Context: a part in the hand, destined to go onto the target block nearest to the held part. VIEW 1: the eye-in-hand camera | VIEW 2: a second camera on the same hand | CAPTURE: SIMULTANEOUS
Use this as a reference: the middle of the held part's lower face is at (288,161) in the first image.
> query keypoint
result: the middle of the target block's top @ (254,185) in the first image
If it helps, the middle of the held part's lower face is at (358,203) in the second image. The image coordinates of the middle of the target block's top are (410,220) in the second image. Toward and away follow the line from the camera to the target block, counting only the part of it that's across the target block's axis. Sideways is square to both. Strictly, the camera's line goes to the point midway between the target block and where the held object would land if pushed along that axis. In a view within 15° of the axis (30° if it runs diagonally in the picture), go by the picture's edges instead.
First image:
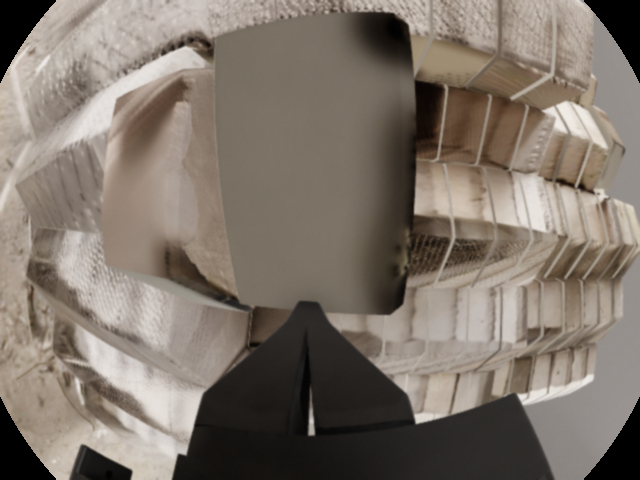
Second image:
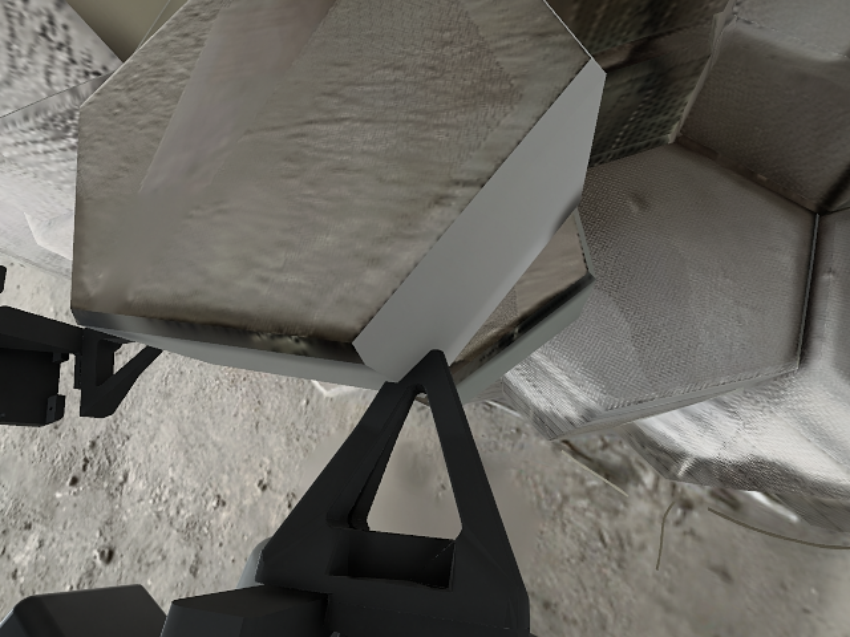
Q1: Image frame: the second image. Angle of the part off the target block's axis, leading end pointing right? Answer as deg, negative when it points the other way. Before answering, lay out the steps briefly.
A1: Leading end at (358,203)
50 mm back along its center line: (311,133)
If it were straight, that would be at (314,133)
The difference has a component of 2.9 px left
At about 2.31 px/mm, that's 2.9 / 2.31 = 1.3 mm
Its rear end leans asin(1.3 / 50) = 1° that way, so its leading end points right
So: 1
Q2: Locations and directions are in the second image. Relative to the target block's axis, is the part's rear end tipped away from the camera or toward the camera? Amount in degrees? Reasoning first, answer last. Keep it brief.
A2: If it were straight, the part would be seen about 42° from end-on
It's seen about 43° from end-on
Its rear end leans 43 - 42 = 1° away from the camera, so its leading end points toward the camera
So: away, 1 deg
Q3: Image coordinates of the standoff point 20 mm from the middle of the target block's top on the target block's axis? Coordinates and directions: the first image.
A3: (277,184)
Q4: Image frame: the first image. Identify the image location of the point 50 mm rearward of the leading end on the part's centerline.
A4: (355,159)
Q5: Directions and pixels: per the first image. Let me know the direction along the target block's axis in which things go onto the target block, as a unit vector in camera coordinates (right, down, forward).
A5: [-0.99, -0.05, 0.15]
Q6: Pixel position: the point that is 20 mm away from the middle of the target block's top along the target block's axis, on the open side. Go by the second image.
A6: (401,201)
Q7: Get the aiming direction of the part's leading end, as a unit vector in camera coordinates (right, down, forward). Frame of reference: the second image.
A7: [0.24, 0.33, 0.91]
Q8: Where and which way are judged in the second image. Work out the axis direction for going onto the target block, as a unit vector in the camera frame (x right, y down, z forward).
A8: [0.22, 0.33, 0.92]
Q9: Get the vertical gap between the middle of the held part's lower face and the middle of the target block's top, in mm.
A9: 33.2 mm
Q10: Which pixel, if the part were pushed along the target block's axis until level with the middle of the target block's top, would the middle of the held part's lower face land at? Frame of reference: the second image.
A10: (377,234)
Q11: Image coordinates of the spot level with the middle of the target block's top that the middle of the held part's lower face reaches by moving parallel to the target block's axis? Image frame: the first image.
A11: (248,163)
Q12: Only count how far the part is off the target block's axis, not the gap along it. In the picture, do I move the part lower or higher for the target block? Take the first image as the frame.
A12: Move it lower in the picture.
